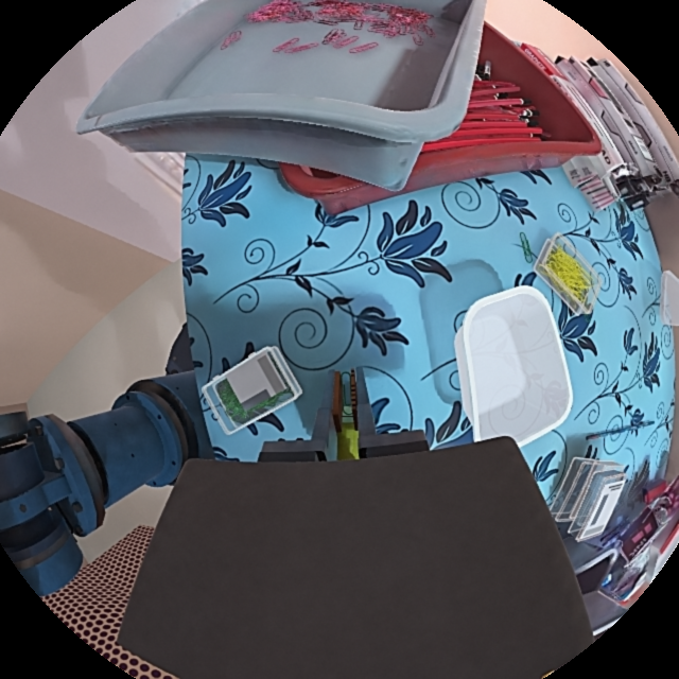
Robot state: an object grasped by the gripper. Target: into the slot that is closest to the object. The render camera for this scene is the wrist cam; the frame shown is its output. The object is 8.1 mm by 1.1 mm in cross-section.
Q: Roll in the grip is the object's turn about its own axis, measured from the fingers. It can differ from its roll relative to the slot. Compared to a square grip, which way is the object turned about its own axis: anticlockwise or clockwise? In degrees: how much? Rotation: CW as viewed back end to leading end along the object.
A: Can't tell exactly from this view: probably between 12° clockwise and 28° anticlockwise. A closer look or another angle would help.

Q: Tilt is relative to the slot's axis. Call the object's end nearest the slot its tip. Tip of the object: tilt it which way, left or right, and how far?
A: 3° to the left

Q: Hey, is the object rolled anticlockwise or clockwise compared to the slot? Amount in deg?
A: Can't tell exactly from this view: somewhere between 25° clockwise and 14° anticlockwise. A closer look or another angle would help.

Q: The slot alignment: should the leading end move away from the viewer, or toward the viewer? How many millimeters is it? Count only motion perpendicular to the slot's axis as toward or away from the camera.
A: Unclear from this view: probably between 2.0 mm toward and 9.0 mm away. I'd look again from closer, or from another side.

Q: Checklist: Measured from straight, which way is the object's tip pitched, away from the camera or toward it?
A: The tip is pitched 8° away from the camera.

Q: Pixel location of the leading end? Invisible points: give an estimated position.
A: (349, 415)

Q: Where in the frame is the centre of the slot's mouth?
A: (346, 416)

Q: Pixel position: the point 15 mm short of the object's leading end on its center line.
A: (347, 393)

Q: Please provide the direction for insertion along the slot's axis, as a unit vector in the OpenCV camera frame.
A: [0.00, 1.00, -0.01]

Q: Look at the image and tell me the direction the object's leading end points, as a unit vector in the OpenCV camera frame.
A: [0.06, 0.99, 0.13]

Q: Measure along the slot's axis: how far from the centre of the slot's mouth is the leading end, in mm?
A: 1.4 mm

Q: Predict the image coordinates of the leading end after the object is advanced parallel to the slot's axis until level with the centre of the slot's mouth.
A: (348, 417)

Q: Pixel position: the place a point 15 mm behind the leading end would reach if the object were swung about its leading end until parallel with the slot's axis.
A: (349, 392)
